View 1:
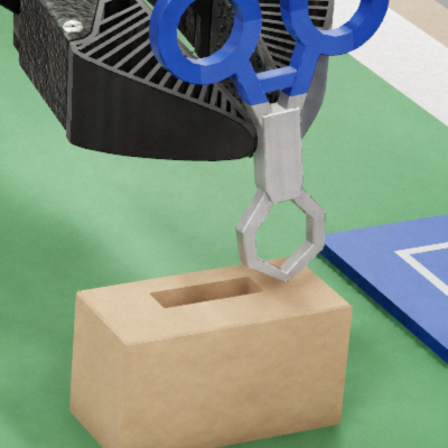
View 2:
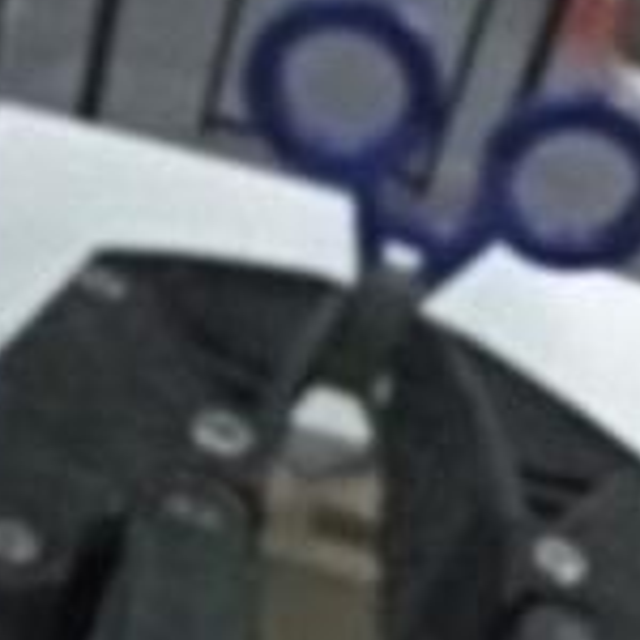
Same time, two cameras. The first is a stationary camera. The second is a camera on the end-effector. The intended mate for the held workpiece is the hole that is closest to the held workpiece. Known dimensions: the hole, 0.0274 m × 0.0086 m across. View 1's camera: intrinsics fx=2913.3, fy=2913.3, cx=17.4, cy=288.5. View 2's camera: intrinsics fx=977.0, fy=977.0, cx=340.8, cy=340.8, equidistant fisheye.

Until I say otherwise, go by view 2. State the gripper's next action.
Swing the held workpiece's rear end 6 degrees left and 4 degrees farther from the camera, pivoting on its lower end. Move the held workpiece 18.0 mm right and 4.4 mm closer to the camera. Then guide it straight in.
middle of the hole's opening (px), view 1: [206, 292]
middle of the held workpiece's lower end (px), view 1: [283, 279]
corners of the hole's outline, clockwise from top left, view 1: [148, 293], [248, 276], [264, 291], [164, 308]
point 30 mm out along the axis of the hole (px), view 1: [215, 180]
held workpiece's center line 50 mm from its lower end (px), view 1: [274, 87]
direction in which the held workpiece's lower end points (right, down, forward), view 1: [0.08, 0.91, 0.41]
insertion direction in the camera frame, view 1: [-0.04, 0.89, 0.45]
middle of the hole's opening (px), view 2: [387, 539]
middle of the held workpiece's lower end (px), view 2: [300, 472]
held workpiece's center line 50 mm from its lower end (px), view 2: [409, 244]
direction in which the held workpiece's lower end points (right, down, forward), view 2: [-0.34, 0.73, 0.59]
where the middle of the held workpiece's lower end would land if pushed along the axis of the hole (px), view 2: [295, 488]
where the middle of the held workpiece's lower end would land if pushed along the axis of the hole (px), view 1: [282, 293]
